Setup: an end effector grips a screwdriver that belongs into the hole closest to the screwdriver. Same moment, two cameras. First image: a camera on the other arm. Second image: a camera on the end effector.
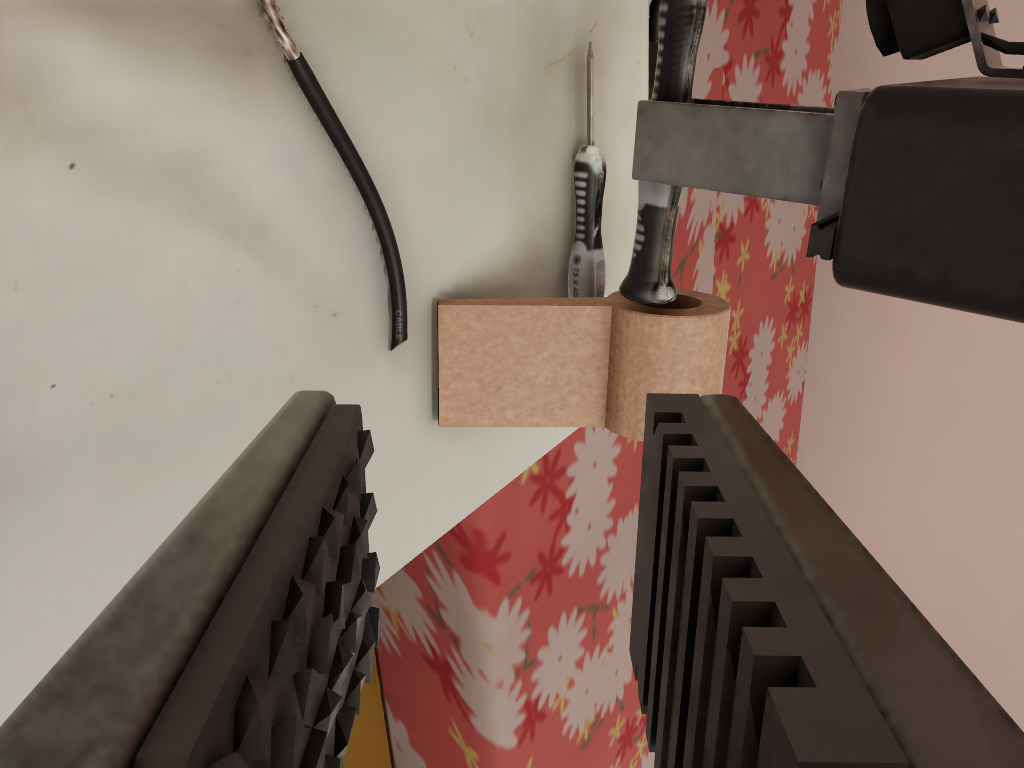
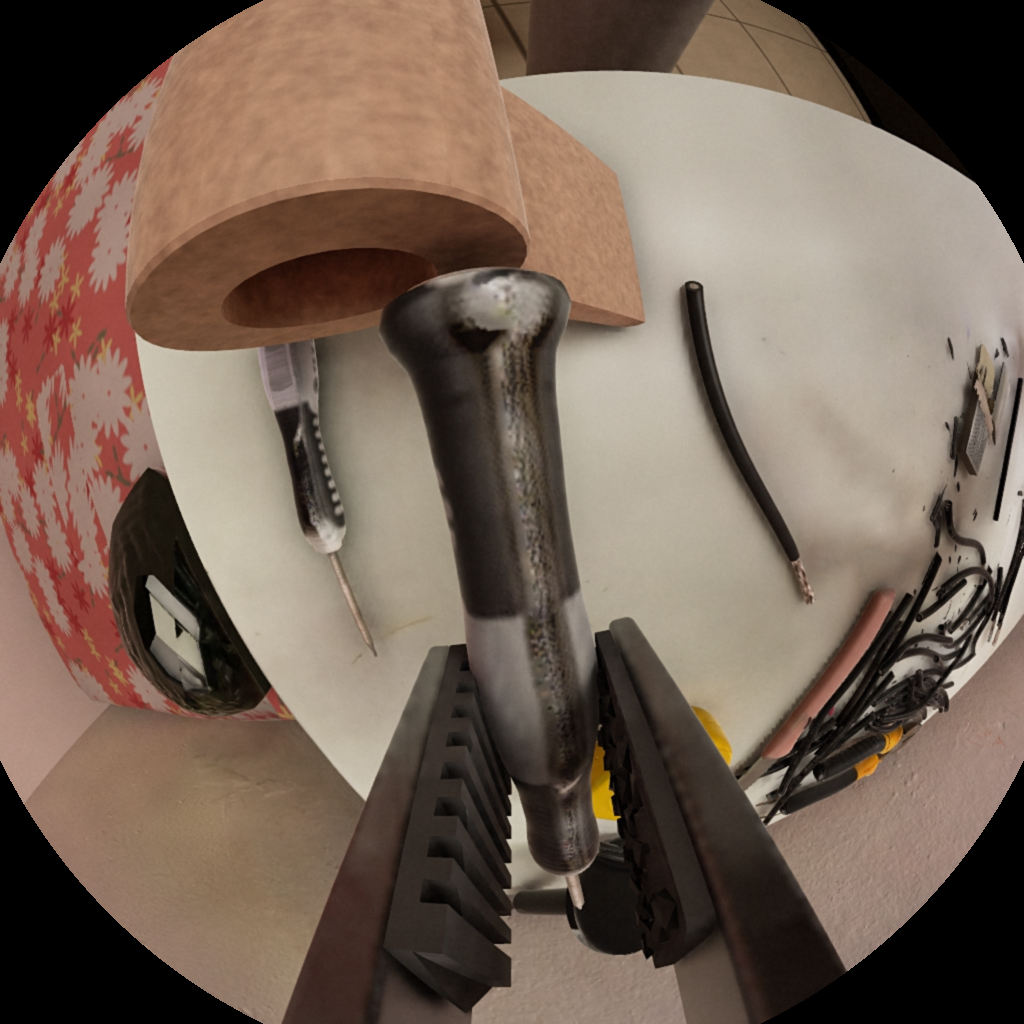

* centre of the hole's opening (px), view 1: [667, 300]
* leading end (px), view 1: [647, 298]
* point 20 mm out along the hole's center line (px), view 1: [672, 244]
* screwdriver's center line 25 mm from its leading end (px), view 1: [655, 225]
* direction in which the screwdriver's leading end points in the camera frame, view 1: [-0.06, 0.92, 0.38]
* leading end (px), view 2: [471, 294]
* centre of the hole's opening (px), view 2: [329, 294]
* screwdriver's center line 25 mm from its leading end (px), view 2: [510, 526]
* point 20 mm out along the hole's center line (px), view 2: [356, 469]
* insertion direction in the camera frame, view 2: [-0.14, -0.95, -0.30]
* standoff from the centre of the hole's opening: 3.6 mm
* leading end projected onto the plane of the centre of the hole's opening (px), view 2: [466, 264]
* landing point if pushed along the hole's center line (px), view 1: [646, 308]
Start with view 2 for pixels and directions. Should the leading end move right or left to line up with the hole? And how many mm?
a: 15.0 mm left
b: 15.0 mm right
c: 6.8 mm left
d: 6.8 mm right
a
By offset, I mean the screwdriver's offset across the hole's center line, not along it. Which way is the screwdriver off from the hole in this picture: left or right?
right
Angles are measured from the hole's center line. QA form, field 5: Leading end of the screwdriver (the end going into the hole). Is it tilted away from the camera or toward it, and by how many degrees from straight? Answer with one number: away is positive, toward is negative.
3.7°
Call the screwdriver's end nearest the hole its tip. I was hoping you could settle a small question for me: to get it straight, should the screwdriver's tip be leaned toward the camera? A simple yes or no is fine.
Yes
